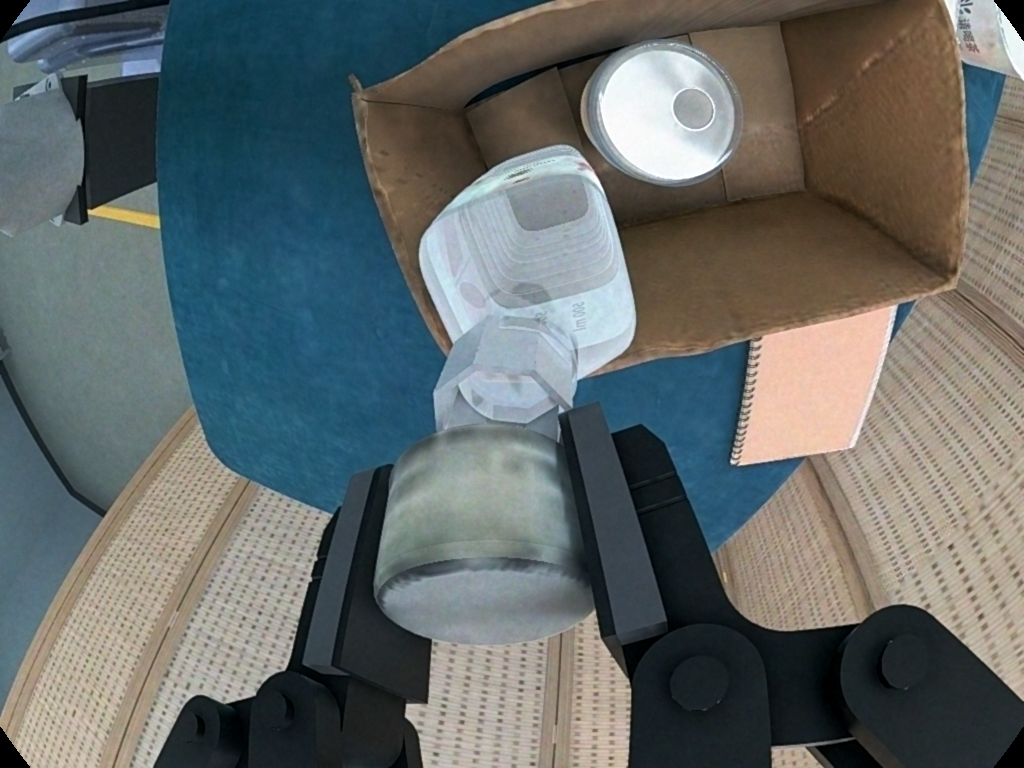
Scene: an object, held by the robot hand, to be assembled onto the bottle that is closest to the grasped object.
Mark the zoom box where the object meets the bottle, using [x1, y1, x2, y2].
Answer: [230, 290, 640, 700]
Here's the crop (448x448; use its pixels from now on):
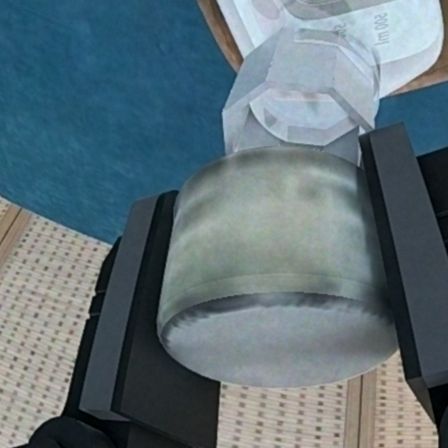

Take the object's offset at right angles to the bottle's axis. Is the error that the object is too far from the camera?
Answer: Yes

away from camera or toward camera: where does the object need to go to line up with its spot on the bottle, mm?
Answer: toward camera, 4.4 mm

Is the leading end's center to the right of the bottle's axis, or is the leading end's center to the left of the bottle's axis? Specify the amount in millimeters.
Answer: 0.1 mm left

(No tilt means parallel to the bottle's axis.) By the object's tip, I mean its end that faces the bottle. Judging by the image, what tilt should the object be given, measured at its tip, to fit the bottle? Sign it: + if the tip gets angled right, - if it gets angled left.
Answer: 8°

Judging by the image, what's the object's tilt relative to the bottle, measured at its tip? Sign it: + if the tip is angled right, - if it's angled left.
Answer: -8°
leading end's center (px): [280, 224]
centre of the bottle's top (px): [296, 144]
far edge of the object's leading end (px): [271, 279]
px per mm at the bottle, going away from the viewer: 4.5
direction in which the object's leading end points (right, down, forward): [-0.05, -0.59, 0.80]

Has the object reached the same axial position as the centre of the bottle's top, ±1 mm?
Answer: no
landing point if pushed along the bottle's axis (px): [291, 163]
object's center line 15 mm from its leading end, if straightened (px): [265, 310]
